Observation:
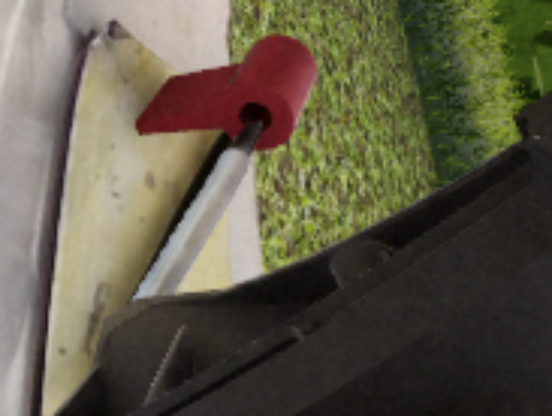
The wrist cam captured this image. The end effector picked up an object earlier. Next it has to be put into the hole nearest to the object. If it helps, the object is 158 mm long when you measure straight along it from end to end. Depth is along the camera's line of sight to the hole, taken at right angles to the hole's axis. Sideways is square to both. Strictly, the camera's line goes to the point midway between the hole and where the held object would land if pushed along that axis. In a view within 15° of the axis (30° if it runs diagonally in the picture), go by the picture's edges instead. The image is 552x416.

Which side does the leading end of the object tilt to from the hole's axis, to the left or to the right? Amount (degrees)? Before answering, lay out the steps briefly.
Leading end at (257,123)
50 mm back along its center line: (202,213)
If it were straight, that would be at (210,213)
The difference has a component of 7.3 px to the left
At about 3.37 px/mm, that's 7.3 / 3.37 = 2.2 mm
Its rear end leans asin(2.2 / 50) = 3° that way, so its leading end points to the right
Answer: 3° right
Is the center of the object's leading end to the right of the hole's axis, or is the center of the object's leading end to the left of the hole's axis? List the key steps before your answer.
Leading end at (257,123), hole at (254,117)
Gap along the axis ≈ 2.0 mm
Pushed straight in, it lands at (259,120)
Its miss has a component of 5.1 px to the right
Scale that way ≈ 2.85 px/mm
Offset = 5.1 / 2.85 = 1.8 mm
Answer: Right
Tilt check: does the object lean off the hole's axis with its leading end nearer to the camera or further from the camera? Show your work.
Leading end at (257,123)
50 mm back along its center line: (202,213)
If it were straight, that would be at (210,213)
The difference has a component of 4.3 px further from the camera
At about 2.37 px/mm, that's 4.3 / 2.37 = 1.8 mm
Its rear end leans asin(1.8 / 50) = 2° that way, so its leading end points nearer to the camera
Answer: Nearer
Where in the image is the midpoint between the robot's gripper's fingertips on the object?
(135,322)
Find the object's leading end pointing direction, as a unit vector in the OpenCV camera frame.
[0.39, -0.60, 0.70]
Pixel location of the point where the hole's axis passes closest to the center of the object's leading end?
(253,120)
